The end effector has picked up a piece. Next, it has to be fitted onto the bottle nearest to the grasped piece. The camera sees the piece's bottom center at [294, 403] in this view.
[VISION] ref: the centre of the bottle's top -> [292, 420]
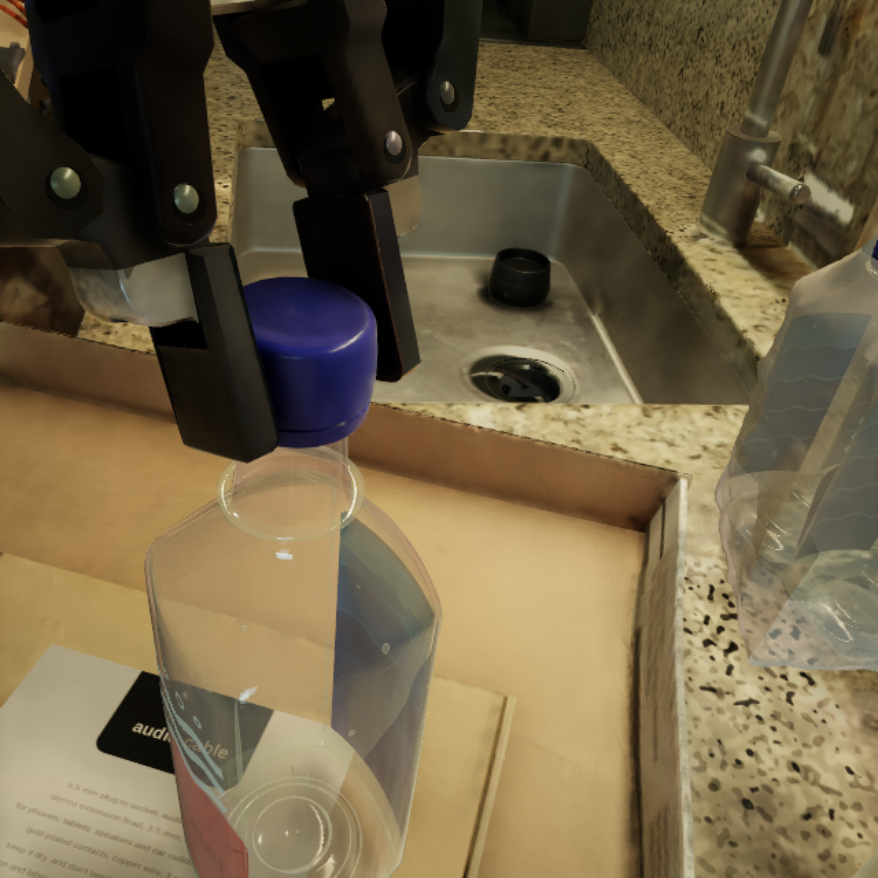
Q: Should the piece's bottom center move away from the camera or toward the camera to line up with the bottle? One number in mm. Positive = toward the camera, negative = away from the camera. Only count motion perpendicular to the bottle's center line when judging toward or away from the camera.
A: -0.5
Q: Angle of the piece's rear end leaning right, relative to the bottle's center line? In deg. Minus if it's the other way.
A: 3
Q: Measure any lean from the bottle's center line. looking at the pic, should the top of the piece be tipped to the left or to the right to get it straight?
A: left
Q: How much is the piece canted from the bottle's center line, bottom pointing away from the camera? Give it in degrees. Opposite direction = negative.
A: 0
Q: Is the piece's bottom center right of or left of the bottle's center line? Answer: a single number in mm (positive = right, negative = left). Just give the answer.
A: 0.5
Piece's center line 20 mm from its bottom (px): [299, 318]
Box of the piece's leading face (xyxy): [219, 362, 368, 450]
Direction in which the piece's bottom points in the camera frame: [-0.15, 0.78, 0.61]
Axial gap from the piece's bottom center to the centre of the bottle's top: 4.7 mm
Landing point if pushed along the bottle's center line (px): [294, 422]
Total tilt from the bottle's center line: 3°
